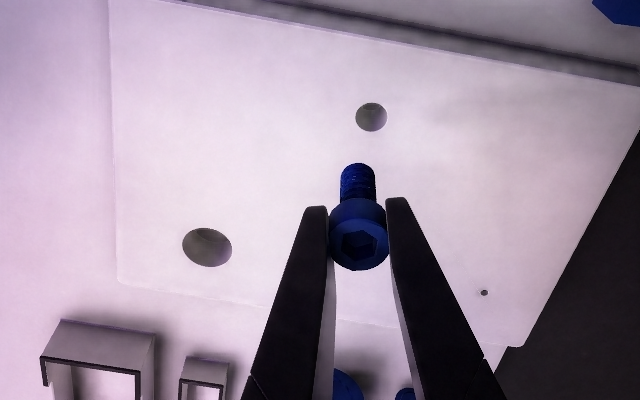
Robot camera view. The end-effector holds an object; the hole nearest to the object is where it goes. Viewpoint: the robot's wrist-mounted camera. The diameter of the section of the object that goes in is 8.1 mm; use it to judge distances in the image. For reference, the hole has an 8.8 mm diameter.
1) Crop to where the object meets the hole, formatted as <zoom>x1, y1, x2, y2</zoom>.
<zoom>210, 30, 470, 290</zoom>
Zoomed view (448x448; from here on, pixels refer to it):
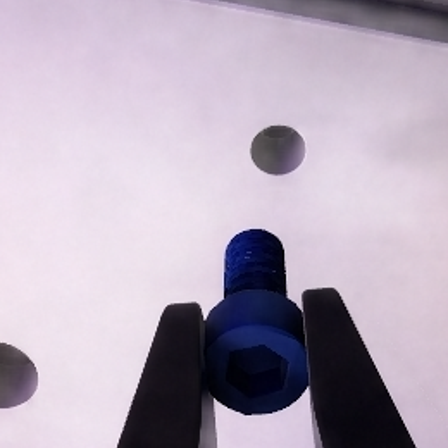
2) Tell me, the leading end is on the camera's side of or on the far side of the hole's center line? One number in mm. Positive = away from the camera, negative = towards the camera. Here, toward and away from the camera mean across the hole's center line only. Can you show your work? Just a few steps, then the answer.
Leading end at x=254, y=253, hole at x=278, y=150
Gap along the axis ≈ 35.7 mm
Pushed straight in, it lands at x=254, y=137
Its miss has a component of 13.8 px towards the camera
Scale that way ≈ 5.47 px/mm
Offset = 13.8 / 5.47 = 2.5 mm
Final answer: -2.5
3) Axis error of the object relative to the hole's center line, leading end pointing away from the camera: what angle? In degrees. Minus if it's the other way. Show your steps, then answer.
Leading end at x=254, y=253
20 mm back along its center line: x=255, y=331
If it were straight, that would be at x=254, y=341
The difference has a component of 9.5 px towards the camera
At about 6.66 px/mm, that's 9.5 / 6.66 = 1.4 mm
Its rear end leans asin(1.4 / 20) = 4° that way, so its leading end points away from the camera
Final answer: 4
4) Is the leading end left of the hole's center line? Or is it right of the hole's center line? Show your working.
Leading end at x=254, y=253, hole at x=278, y=150
Gap along the axis ≈ 35.7 mm
Pushed straight in, it lands at x=254, y=137
Its miss has a component of 23.2 px left
Scale that way ≈ 6.06 px/mm
Offset = 23.2 / 6.06 = 3.8 mm
Final answer: left
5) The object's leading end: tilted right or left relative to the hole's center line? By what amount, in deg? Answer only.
left, 1°
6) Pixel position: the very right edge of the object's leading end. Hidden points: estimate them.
x=284, y=252
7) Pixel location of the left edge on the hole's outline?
x=251, y=151
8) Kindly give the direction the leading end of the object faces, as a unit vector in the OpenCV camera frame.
[0.05, -0.51, 0.86]
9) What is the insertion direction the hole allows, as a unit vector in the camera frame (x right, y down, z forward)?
[0.05, -0.57, 0.82]
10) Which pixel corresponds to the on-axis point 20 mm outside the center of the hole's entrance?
x=280, y=210
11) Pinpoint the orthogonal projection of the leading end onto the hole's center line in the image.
x=282, y=268
